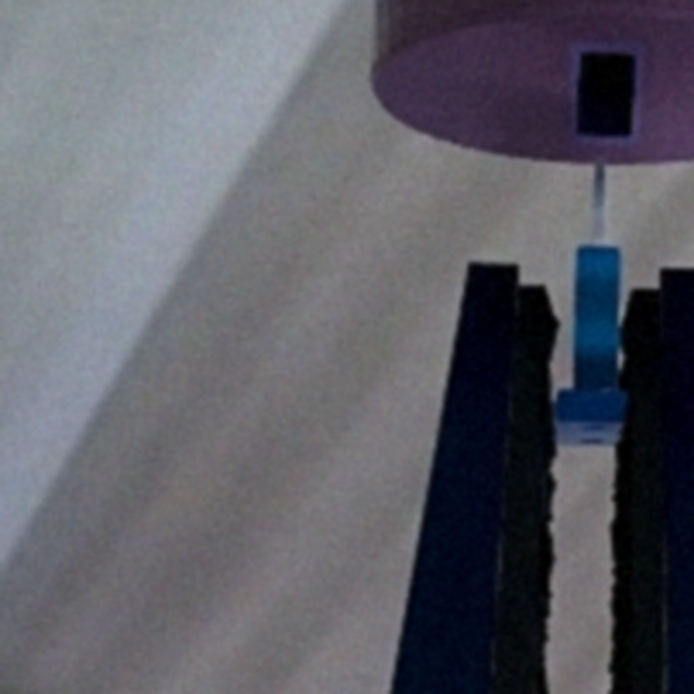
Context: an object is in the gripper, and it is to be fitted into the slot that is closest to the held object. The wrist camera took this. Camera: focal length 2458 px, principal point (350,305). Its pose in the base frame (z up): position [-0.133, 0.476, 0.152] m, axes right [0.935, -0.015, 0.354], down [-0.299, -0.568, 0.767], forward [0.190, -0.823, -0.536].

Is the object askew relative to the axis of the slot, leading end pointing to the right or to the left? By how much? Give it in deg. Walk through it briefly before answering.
Leading end at (599,174)
10 mm back along its center line: (595,311)
If it were straight, that would be at (595,308)
The difference has a component of 0.1 px to the right
At about 14.05 px/mm, that's 0.1 / 14.05 = 0.0 mm
Its rear end leans asin(0.0 / 10) = 0° that way
Final answer: 0°

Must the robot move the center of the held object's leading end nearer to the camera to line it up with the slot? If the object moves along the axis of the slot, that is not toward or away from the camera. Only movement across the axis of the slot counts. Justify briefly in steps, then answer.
Leading end at (599,174), slot at (605,96)
Gap along the axis ≈ 4.4 mm
Pushed straight in, it lands at (600,116)
Its miss has a component of 20.0 px further from the camera
Scale that way ≈ 4.4 px/mm
Offset = 20.0 / 4.4 = 4.5 mm
Final answer: Yes

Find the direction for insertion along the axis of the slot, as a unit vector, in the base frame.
[0.38, 0.36, -0.85]

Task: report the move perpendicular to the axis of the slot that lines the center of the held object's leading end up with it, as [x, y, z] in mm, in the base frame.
[-0.6, 4.3, 1.5]

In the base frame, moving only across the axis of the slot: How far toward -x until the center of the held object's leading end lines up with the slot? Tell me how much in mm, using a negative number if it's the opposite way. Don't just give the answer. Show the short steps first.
Move to the right ≈ 0.3 mm, along [0.90, 0.05, 0.42]
Move further from the camera ≈ -4.5 mm, along [0.20, -0.93, -0.30]
x: 0.3 × 0.9 + -4.5 × 0.2 = -0.6 mm
Final answer: 0.6

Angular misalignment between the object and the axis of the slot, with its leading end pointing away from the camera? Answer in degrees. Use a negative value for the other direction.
-5

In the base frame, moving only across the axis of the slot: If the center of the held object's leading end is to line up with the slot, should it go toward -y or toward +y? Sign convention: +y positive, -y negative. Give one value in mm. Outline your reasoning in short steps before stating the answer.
Move to the right ≈ 0.3 mm, along [0.90, 0.05, 0.42]
Move further from the camera ≈ -4.5 mm, along [0.20, -0.93, -0.30]
y: 0.3 × 0.05 + -4.5 × -0.93 = 4.2 mm
Final answer: 4.2
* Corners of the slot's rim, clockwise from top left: (576,52), (636,53), (631,136), (577,135)
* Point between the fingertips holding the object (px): (585,418)
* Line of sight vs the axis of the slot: 71°
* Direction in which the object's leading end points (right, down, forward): [0.04, -0.99, 0.14]
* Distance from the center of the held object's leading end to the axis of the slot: 4.6 mm
